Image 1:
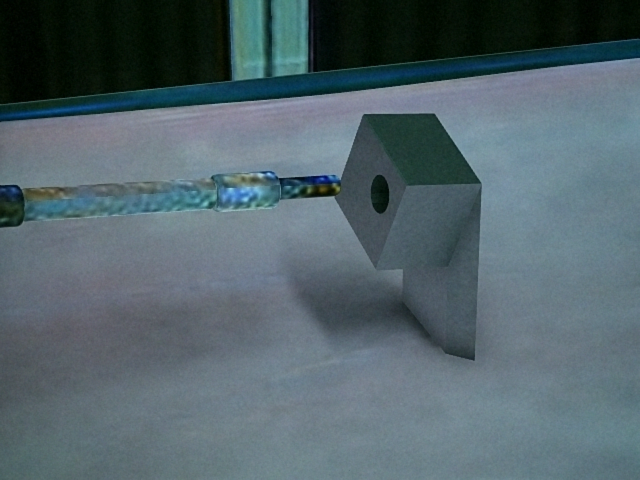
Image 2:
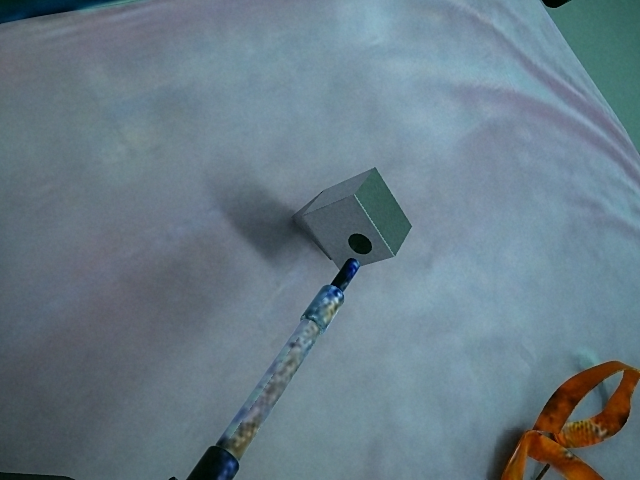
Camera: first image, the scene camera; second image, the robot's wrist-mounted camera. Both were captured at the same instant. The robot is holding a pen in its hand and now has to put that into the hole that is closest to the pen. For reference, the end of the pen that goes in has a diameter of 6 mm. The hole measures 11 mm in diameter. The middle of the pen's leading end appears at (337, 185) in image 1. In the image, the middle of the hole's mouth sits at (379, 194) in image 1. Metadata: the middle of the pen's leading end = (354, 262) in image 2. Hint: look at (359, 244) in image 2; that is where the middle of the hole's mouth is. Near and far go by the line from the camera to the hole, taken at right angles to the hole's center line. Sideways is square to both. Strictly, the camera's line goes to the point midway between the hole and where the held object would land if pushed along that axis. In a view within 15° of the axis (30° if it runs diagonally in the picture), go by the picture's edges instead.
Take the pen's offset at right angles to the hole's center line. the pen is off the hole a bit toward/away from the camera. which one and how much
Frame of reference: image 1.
toward, 3 mm

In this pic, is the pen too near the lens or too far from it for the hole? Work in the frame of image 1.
Too near

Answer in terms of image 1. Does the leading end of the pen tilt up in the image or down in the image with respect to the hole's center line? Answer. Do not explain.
Up

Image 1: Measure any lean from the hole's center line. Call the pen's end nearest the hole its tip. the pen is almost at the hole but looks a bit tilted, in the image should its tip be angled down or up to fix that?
its tip should be angled down.
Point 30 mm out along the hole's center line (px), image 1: (283, 197)
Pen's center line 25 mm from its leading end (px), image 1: (255, 190)
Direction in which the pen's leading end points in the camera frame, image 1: [0.90, -0.07, 0.43]
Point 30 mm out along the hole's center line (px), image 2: (330, 287)
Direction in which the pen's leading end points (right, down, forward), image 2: [0.45, -0.58, 0.68]
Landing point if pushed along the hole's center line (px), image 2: (367, 242)
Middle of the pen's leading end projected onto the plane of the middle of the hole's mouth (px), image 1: (384, 184)

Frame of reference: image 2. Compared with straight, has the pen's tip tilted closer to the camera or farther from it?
Closer to the camera.

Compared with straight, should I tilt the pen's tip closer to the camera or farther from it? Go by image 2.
Farther from the camera.
